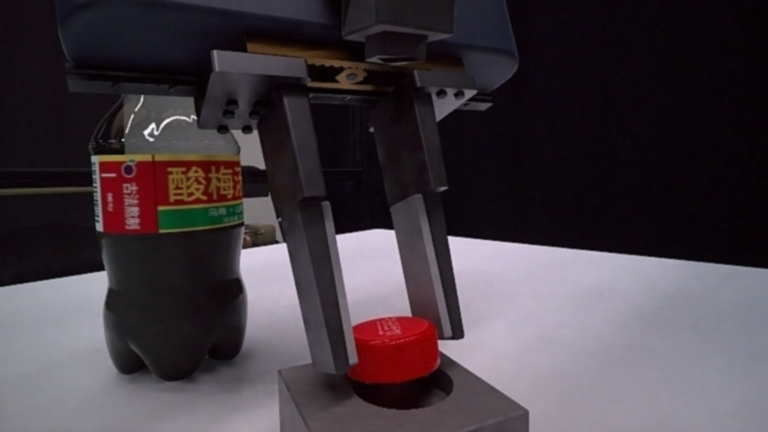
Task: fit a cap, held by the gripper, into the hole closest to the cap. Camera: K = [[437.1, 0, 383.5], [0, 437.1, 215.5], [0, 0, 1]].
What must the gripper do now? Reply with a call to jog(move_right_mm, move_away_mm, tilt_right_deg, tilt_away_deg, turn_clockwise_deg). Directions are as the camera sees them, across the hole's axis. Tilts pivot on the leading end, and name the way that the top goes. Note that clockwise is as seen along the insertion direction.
jog(2.9, -3.3, 5, -5, 0)

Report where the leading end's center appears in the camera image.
(393, 365)

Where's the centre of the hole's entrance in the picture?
(402, 382)

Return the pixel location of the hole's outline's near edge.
(403, 409)

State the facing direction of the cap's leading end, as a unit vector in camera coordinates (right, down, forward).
[0.10, 0.99, 0.02]

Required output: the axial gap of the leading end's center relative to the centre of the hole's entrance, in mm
4

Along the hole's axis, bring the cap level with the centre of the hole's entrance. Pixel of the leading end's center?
(393, 377)

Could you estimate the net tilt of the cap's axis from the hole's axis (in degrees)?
7

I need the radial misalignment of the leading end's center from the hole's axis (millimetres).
4
